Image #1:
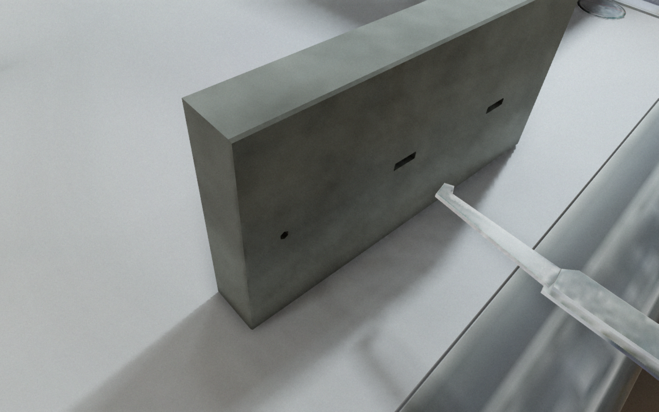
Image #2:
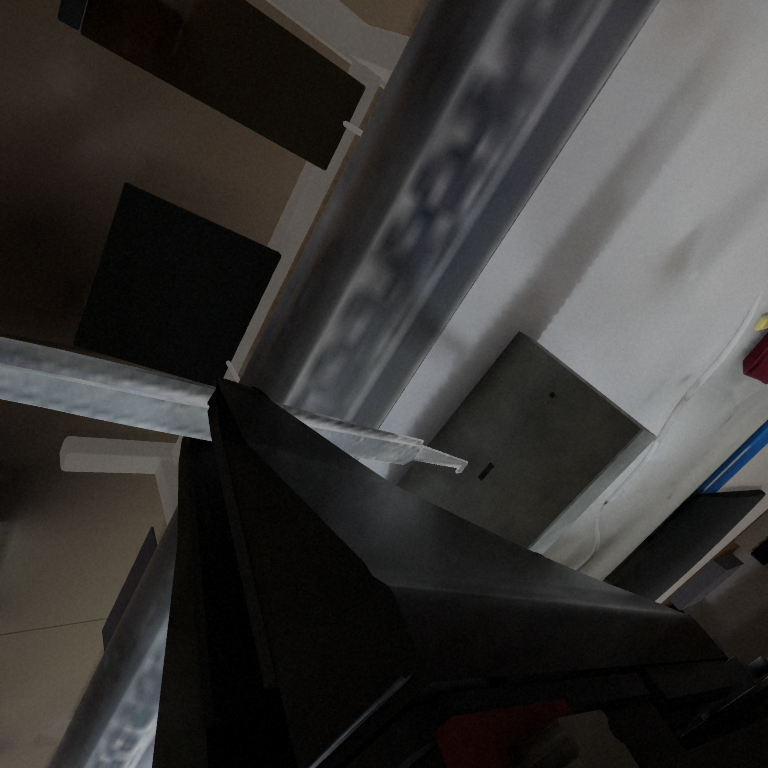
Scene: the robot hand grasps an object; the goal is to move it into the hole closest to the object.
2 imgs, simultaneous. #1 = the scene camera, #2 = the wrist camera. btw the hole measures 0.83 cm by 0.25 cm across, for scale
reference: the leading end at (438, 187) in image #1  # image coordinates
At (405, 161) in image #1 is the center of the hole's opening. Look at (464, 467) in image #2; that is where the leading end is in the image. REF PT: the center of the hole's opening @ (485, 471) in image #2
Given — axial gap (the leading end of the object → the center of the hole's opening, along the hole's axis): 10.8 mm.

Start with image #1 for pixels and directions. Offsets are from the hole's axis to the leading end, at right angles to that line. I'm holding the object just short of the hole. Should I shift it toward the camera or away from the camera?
I should shift it toward the camera.
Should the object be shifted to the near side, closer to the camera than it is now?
Yes
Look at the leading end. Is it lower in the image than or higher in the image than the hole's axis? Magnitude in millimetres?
Lower, 0.6 mm
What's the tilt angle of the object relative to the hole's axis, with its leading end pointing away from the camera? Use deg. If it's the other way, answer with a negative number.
3
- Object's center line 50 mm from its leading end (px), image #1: (621, 316)
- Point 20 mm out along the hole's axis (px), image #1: (465, 203)
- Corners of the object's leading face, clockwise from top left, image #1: (431, 190), (446, 181), (445, 184), (430, 193)
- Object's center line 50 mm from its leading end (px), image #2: (384, 451)
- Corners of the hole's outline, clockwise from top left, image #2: (490, 462), (494, 466), (481, 481), (477, 476)
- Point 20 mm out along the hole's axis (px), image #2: (457, 466)
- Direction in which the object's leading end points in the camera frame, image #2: [0.63, 0.22, 0.74]
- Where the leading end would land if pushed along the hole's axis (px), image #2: (479, 470)
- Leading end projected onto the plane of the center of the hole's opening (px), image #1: (407, 165)
